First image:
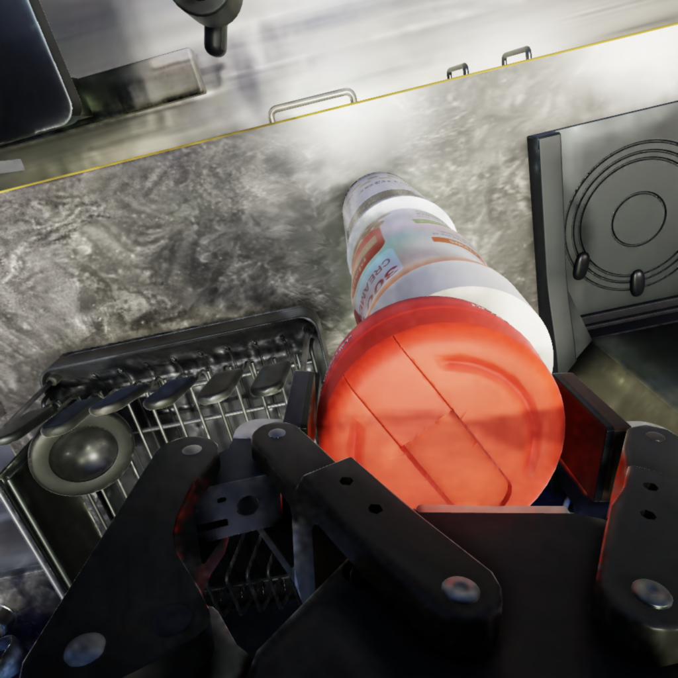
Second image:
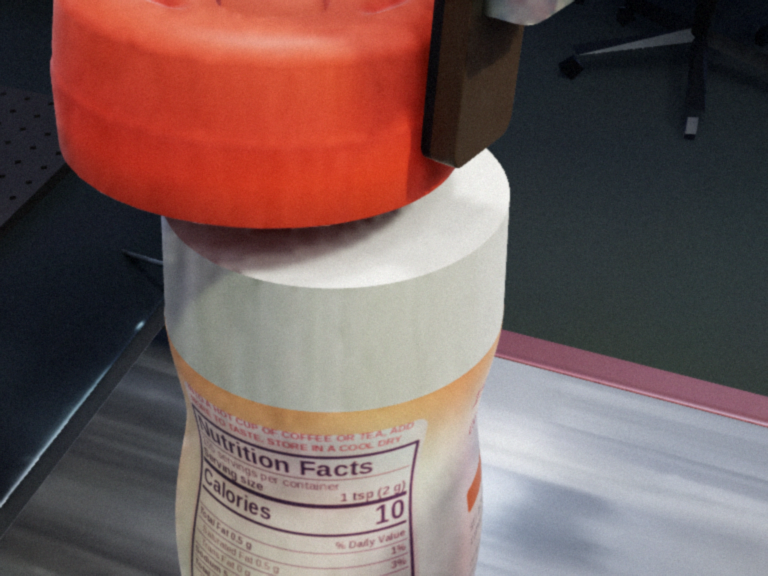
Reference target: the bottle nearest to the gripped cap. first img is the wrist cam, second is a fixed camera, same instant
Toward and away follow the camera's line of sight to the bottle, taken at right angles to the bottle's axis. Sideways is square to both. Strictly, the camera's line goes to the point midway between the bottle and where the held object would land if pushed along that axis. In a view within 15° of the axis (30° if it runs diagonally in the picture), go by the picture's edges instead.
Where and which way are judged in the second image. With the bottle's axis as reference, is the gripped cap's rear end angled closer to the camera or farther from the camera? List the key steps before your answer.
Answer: If it were straight, the gripped cap would be seen about 59° from end-on
It's seen about 64° from end-on
Its rear end leans 64 - 59 = 5° farther from the camera, so its leading end points closer to the camera
Answer: farther

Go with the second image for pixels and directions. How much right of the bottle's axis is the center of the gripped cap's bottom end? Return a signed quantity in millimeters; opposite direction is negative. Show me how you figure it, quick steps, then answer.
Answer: Leading end at [264, 136], bottle at [336, 183]
Gap along the axis ≈ 8.1 mm
Pushed straight on, it lands at [265, 173]
Its miss has a component of 71.5 px left
Scale that way ≈ 5.16 px/mm
Offset = 71.5 / 5.16 = 13.9 mm
Answer: -13.9
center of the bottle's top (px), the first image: [460, 377]
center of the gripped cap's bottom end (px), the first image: [426, 401]
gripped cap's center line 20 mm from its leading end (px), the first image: [437, 429]
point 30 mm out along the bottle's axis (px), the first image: [484, 424]
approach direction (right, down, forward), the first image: [-0.01, -0.40, 0.92]
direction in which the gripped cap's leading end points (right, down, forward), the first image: [0.00, -0.31, 0.95]
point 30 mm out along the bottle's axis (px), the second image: [340, 40]
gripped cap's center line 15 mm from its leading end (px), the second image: [266, 62]
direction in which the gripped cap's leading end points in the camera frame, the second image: [-0.08, 0.84, 0.54]
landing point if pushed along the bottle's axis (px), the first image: [422, 390]

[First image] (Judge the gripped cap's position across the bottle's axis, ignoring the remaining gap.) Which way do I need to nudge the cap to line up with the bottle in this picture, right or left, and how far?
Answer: Right, 14.3 mm

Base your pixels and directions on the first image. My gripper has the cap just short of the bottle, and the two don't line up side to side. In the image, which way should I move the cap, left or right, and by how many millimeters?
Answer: Right, 14.3 mm
